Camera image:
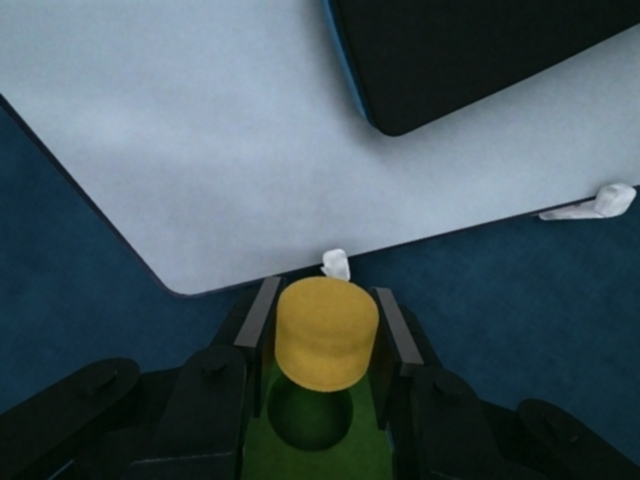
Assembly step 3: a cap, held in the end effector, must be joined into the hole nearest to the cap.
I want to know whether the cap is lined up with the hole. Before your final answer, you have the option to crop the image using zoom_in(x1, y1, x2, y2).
zoom_in(180, 240, 420, 480)
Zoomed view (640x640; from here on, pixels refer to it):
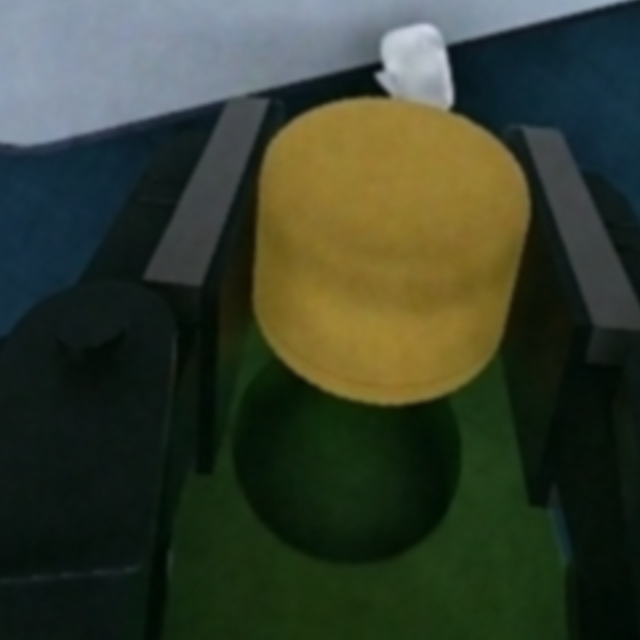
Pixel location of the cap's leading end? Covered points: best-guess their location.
[379, 289]
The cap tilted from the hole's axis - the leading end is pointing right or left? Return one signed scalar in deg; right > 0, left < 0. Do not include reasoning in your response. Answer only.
2
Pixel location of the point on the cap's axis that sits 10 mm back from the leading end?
[388, 226]
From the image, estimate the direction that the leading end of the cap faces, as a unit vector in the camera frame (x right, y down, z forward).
[-0.10, 0.90, 0.43]
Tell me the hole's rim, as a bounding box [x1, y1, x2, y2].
[231, 334, 462, 563]
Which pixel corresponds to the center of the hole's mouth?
[348, 433]
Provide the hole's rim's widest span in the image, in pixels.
236
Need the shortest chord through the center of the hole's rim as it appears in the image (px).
223
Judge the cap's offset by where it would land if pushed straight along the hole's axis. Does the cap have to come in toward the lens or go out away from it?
out
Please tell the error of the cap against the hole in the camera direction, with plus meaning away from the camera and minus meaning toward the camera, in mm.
-3.4 mm
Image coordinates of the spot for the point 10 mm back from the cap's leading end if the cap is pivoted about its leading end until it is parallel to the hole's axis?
[390, 227]
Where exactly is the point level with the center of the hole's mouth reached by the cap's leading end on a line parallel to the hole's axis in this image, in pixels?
[348, 456]
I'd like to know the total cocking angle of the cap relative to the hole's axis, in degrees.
2
